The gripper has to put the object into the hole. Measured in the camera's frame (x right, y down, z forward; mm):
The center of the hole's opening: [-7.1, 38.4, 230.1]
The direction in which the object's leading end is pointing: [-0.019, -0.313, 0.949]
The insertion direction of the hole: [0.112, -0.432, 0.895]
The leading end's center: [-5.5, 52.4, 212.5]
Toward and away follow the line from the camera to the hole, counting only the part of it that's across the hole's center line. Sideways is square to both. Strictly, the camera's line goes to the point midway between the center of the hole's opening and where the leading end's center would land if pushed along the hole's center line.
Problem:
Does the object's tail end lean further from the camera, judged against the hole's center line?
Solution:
no

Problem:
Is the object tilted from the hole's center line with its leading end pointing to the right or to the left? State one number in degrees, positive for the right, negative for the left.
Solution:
-5.9

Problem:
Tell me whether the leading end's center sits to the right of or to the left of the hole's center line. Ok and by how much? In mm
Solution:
right, 4.9 mm

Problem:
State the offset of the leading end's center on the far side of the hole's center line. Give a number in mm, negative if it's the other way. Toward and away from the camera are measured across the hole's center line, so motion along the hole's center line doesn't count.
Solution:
4.1
